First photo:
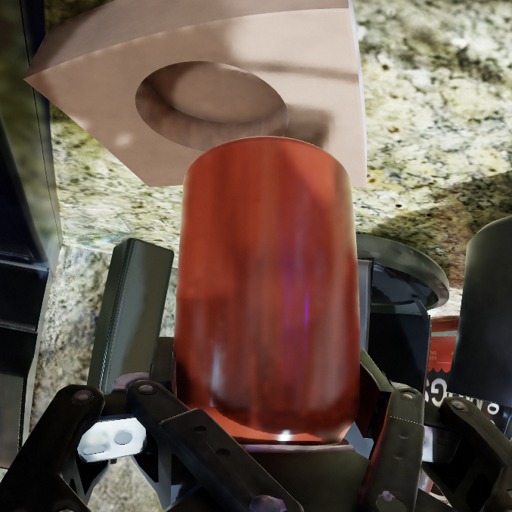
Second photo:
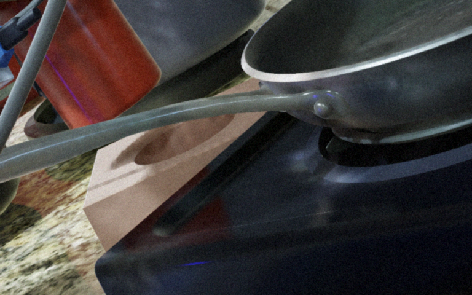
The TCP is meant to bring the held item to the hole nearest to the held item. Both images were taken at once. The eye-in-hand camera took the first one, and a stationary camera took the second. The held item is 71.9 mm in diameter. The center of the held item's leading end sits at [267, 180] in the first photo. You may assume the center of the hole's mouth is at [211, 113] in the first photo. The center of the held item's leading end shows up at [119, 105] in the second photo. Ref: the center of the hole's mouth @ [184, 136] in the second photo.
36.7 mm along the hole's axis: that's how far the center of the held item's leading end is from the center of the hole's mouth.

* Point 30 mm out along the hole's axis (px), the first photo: [200, 162]
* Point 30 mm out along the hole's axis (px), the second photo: [164, 97]
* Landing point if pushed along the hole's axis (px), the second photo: [144, 153]
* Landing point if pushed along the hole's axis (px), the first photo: [275, 116]

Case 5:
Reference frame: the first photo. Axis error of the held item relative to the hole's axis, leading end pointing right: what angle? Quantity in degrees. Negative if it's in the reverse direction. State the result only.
-7

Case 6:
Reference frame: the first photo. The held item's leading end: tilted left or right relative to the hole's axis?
Left

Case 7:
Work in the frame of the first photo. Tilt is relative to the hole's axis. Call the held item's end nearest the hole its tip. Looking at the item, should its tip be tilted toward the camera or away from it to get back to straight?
toward

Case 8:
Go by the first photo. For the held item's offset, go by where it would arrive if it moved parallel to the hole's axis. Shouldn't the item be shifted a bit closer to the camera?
No

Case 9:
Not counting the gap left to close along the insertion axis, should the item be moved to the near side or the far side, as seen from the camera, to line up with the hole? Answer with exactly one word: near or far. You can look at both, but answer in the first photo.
far

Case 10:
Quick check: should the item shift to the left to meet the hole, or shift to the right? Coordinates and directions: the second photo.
It should shift to the right.

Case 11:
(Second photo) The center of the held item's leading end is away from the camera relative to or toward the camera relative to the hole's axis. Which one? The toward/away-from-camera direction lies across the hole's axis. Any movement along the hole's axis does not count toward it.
Away
